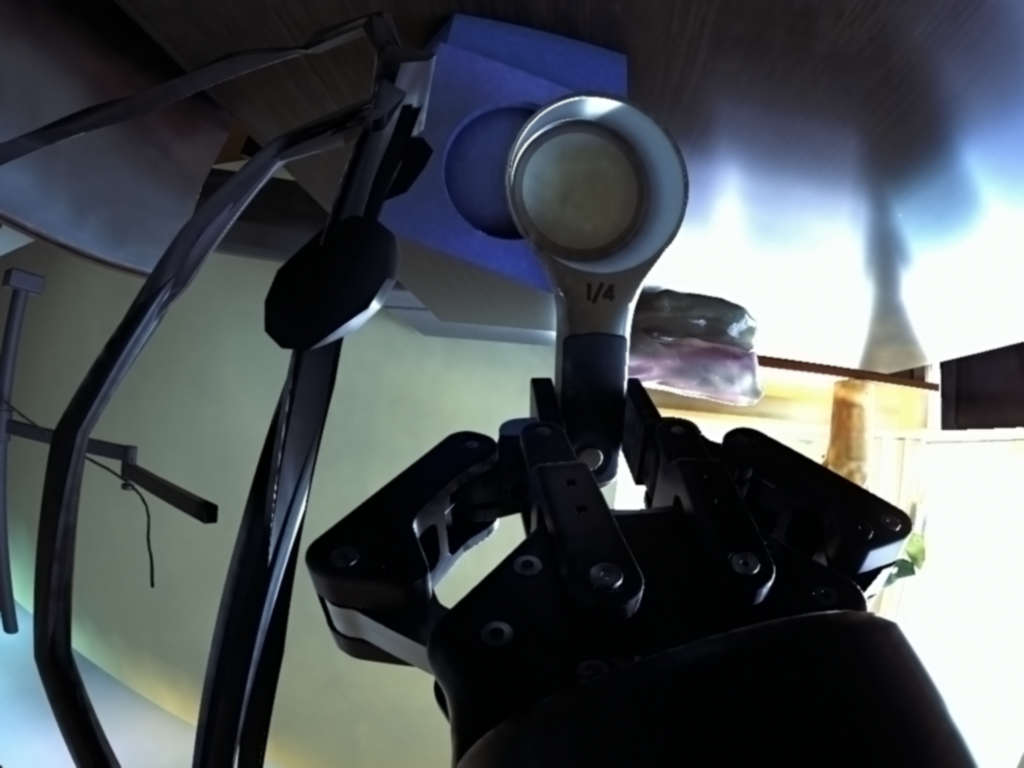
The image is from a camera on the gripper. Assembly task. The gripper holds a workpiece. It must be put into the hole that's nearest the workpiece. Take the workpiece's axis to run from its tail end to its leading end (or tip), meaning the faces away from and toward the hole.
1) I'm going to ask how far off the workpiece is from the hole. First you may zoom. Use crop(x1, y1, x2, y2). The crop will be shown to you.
crop(310, 40, 690, 420)
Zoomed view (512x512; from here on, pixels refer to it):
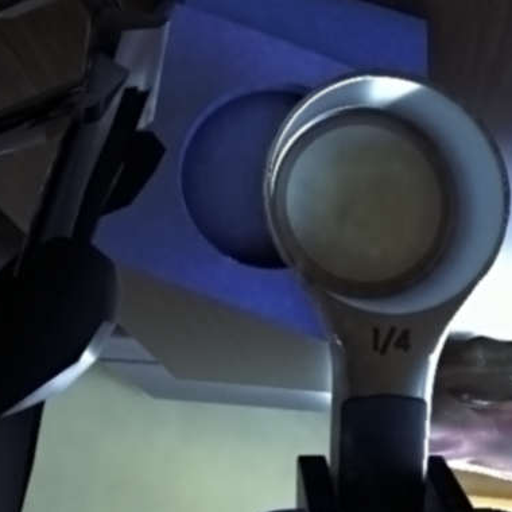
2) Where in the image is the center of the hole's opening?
(276, 174)
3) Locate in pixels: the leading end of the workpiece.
(365, 202)
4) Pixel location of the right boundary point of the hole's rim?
(373, 177)
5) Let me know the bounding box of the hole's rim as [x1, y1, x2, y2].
[178, 81, 373, 269]
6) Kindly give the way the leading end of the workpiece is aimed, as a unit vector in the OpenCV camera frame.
[-0.13, -0.29, 0.95]
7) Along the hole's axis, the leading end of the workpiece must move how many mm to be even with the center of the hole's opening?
Can't tell exactly when looking along the axis: about 9 to 29 mm. A look from the side would help.
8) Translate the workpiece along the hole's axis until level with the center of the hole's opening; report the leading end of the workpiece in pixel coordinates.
(353, 206)
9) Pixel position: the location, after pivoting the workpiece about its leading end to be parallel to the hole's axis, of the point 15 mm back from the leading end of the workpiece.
(377, 199)
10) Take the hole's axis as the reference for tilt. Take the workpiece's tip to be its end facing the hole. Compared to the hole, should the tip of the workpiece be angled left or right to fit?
Right.
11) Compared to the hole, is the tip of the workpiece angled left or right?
Left.
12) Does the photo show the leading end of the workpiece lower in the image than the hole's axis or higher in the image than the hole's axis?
Lower
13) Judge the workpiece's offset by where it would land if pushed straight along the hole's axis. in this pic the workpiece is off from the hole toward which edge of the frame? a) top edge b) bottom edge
b
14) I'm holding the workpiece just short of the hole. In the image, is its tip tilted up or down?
Down
